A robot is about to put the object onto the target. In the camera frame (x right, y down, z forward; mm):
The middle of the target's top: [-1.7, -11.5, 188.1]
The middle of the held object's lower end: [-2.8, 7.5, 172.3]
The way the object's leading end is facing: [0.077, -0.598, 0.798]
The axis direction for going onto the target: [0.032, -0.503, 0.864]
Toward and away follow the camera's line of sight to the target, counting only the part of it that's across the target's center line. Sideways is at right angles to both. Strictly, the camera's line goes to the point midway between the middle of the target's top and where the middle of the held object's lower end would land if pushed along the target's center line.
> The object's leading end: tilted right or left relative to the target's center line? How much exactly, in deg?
right, 2°

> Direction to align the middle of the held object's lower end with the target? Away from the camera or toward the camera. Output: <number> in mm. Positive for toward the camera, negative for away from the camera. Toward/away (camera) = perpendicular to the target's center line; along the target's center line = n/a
8.5

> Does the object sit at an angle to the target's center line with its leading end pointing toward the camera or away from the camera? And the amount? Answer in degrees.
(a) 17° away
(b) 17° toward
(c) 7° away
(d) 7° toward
d
